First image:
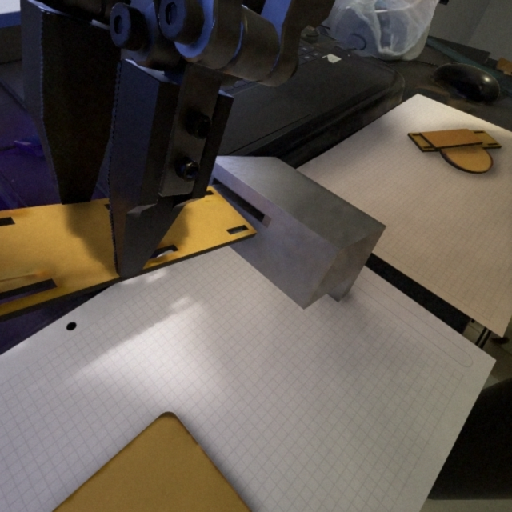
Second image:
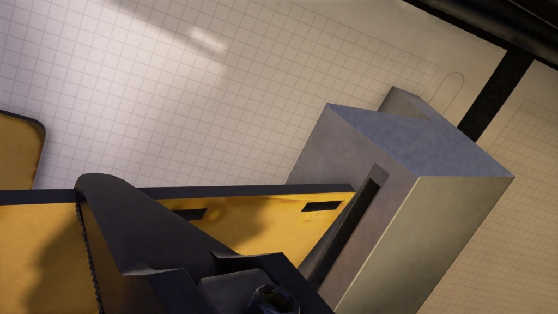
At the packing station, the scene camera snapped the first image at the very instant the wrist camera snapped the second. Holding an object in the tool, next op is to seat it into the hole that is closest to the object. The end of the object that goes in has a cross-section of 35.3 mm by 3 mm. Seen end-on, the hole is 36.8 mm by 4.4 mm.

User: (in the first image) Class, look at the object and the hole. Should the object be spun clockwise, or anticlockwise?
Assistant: anticlockwise

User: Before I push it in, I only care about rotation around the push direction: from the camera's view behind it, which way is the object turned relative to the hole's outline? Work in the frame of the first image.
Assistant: Clockwise

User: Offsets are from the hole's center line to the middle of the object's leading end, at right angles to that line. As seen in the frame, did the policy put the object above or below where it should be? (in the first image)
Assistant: Below

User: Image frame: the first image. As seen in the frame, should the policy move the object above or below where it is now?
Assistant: Above

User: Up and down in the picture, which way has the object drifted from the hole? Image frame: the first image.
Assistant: Down

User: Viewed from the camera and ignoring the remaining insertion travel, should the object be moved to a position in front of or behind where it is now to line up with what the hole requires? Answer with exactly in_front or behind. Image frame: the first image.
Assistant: in_front

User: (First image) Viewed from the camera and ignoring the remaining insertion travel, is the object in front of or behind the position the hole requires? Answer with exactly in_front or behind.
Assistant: behind

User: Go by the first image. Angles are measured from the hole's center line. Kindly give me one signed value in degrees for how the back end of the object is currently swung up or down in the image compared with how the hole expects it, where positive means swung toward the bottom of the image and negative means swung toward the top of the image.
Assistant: +2°

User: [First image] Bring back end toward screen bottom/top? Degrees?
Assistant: Toward screen top, 2°

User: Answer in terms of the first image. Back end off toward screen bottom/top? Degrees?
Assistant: Toward screen bottom, 2°

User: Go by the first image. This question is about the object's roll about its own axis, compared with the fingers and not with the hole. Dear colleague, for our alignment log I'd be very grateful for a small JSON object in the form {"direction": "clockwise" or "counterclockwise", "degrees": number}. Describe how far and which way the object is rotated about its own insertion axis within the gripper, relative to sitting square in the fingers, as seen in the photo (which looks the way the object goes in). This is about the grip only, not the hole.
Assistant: {"direction": "clockwise", "degrees": 9}
